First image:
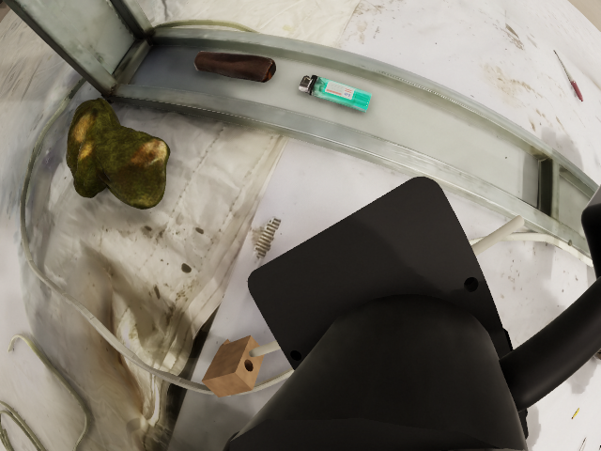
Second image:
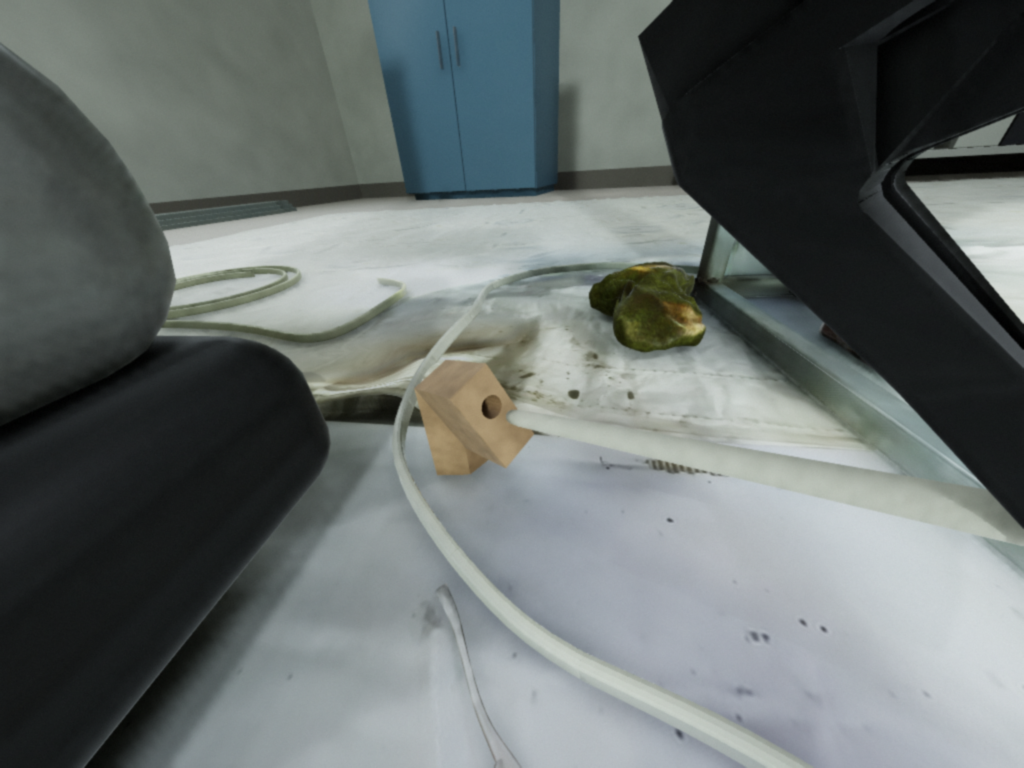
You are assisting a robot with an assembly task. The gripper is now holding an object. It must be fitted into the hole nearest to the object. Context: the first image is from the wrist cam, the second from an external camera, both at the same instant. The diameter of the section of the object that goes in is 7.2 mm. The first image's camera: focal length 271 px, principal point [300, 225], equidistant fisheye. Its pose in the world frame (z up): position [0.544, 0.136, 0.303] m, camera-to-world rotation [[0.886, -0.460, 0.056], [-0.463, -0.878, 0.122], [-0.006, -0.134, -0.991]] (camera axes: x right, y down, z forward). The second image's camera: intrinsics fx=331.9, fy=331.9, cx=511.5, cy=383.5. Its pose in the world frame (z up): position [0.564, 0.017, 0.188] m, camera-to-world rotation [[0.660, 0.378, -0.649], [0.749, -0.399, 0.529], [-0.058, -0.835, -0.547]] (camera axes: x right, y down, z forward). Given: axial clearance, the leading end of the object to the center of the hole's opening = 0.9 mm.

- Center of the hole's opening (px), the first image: [248, 365]
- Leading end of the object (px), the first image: [249, 354]
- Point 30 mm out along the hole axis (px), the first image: [280, 355]
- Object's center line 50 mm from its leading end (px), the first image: [301, 335]
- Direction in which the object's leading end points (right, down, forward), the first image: [-0.82, 0.49, 0.31]
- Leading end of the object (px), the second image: [508, 415]
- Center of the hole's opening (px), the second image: [491, 407]
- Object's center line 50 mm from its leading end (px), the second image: [600, 434]
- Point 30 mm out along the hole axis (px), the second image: [538, 420]
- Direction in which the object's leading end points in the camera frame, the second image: [-0.60, -0.04, 0.80]
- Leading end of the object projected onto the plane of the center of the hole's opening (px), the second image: [507, 415]
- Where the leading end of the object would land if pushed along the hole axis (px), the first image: [249, 354]
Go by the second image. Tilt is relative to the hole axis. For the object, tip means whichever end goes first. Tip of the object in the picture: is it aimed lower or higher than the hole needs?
lower
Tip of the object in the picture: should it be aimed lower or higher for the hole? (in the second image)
higher
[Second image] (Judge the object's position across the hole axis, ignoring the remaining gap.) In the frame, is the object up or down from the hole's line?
It's down from the line in the frame.
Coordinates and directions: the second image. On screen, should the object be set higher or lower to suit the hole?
higher
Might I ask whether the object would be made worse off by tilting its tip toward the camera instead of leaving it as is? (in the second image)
No
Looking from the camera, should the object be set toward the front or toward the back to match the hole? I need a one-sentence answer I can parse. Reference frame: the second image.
It should be set toward the front.
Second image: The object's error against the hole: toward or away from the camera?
Away
